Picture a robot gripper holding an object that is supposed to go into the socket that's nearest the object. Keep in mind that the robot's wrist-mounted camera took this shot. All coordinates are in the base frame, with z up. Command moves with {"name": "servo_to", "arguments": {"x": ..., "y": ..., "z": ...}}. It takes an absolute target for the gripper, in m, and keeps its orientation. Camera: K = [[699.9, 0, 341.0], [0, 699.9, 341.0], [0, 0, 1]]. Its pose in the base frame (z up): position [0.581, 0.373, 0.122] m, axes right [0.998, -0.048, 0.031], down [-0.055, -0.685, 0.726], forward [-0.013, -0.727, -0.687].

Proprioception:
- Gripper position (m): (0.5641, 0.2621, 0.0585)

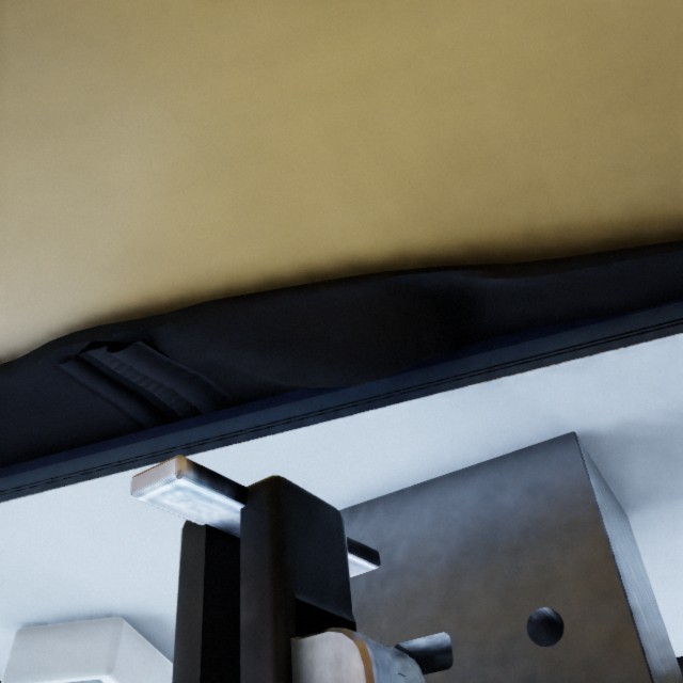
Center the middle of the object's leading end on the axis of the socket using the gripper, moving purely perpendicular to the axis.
{"name": "servo_to", "arguments": {"x": 0.5626, "y": 0.2613, "z": 0.0678}}

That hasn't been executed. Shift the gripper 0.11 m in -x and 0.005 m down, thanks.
{"name": "servo_to", "arguments": {"x": 0.4541, "y": 0.2621, "z": 0.0535}}
